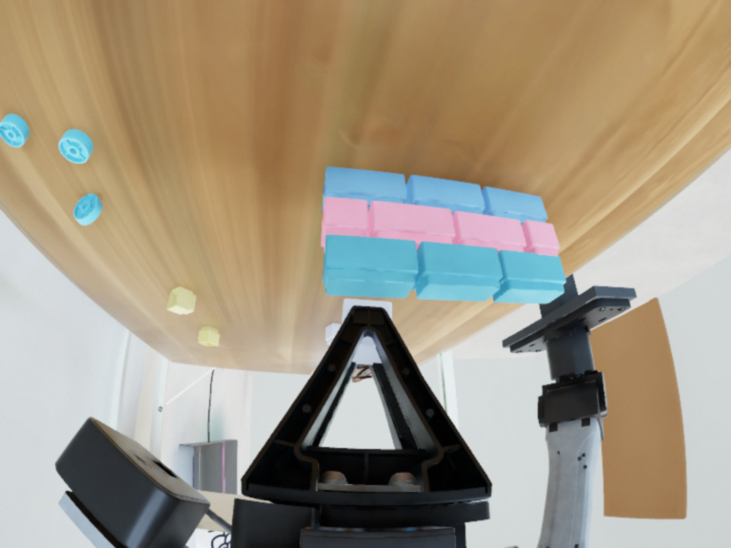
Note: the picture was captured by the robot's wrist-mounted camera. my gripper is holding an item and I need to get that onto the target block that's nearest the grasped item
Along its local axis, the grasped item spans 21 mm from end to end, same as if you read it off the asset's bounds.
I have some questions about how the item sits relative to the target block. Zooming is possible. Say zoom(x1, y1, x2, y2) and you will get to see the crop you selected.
zoom(260, 270, 440, 450)
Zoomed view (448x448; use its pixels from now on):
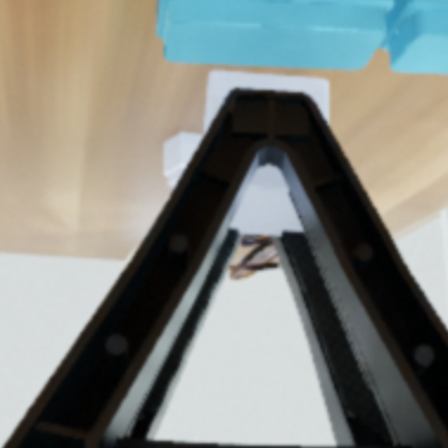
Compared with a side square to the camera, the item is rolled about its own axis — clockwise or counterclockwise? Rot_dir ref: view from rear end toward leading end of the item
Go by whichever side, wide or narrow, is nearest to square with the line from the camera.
Clockwise
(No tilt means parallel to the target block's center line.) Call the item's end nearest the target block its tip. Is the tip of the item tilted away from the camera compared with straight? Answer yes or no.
yes
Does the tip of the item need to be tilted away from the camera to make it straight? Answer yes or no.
no
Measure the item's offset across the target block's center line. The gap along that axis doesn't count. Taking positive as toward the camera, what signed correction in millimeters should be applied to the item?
+4.1 mm
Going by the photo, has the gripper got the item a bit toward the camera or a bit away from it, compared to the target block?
A bit away from the camera, 4.1 mm.
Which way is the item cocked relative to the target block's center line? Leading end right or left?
Right
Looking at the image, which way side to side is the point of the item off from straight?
Right
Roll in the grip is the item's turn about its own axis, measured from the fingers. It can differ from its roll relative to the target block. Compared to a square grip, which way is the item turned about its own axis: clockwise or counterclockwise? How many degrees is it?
0 degrees
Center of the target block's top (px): [272, 48]
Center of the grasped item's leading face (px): [264, 106]
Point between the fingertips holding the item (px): [258, 142]
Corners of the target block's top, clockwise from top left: [167, 21], [390, 32], [363, 71], [161, 62]
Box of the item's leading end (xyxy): [205, 68, 329, 140]
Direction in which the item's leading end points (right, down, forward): [0.03, -0.76, 0.64]
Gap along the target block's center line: 9.2 mm
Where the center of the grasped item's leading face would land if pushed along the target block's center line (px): [263, 57]
